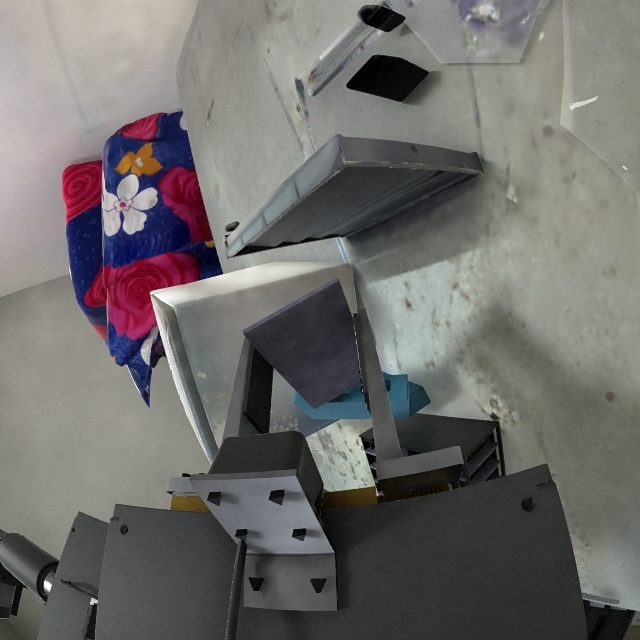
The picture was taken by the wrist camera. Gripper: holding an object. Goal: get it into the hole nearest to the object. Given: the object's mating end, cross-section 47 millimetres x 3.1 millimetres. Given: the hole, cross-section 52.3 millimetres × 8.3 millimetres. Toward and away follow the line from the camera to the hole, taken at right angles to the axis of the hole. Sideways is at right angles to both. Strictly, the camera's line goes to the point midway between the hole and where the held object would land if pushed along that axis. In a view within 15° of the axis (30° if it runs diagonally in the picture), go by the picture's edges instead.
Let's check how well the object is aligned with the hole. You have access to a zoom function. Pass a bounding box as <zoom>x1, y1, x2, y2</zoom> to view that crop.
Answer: <zoom>260, 250, 440, 430</zoom>
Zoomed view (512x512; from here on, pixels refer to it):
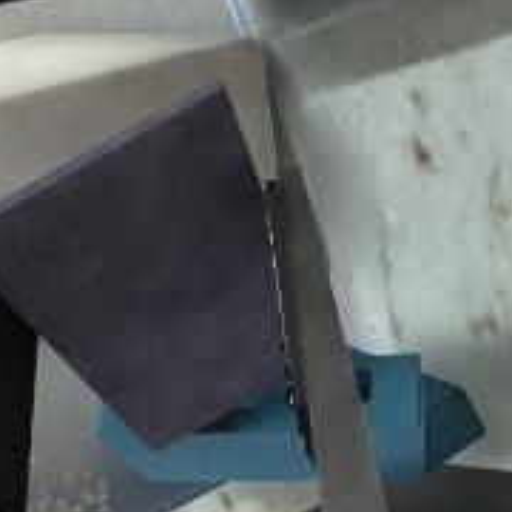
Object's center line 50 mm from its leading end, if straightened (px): x=184, y=323
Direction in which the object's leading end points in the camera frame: [0.26, 0.52, 0.81]
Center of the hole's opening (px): x=265, y=389
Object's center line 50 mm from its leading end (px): x=183, y=320

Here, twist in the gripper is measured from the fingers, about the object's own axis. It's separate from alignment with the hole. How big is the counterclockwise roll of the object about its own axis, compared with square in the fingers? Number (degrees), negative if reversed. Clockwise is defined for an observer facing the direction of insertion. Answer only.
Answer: 21
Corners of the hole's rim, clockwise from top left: x=163, y=376, x=371, y=369, x=371, y=401, x=161, y=407
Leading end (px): x=235, y=404
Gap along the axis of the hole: 2 mm

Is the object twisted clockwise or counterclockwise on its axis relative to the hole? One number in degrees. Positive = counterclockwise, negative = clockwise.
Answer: 30

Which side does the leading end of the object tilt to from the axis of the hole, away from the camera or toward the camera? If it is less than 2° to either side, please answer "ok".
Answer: ok

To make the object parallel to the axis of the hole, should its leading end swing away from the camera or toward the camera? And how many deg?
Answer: Away, 1°

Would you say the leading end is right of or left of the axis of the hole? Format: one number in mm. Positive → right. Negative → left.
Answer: -8
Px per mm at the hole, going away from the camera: 3.8
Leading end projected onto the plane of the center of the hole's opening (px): x=236, y=406
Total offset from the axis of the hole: 8 mm
